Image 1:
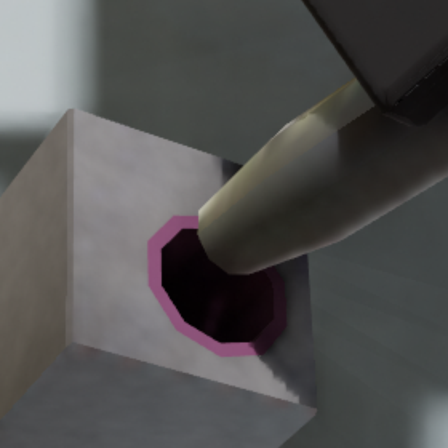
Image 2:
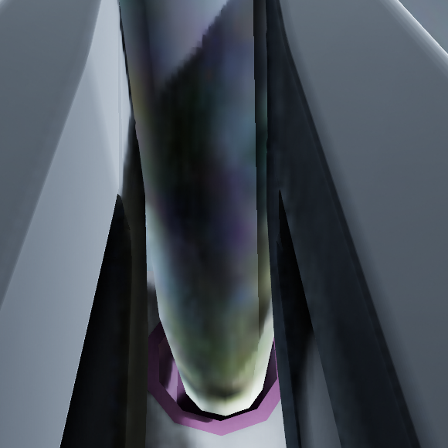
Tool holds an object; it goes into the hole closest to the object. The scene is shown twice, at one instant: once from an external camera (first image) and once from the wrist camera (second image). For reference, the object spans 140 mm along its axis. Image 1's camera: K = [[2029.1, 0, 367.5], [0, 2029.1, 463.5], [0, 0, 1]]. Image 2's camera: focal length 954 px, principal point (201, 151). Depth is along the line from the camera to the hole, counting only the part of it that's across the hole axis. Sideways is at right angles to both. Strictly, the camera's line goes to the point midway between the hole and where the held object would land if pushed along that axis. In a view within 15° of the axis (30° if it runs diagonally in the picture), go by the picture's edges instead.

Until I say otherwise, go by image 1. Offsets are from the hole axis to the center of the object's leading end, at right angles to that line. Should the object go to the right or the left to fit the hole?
It should go to the right.
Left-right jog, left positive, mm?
-1.9 mm
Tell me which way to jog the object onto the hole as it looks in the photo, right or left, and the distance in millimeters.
Right, 1.9 millimeters
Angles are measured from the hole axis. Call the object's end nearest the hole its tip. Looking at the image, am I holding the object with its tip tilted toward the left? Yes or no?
Yes
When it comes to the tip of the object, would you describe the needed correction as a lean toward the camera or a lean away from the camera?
Toward
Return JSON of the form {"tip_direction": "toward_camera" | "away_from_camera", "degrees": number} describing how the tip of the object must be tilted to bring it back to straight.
{"tip_direction": "toward_camera", "degrees": 5}
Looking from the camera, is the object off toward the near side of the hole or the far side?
Far side
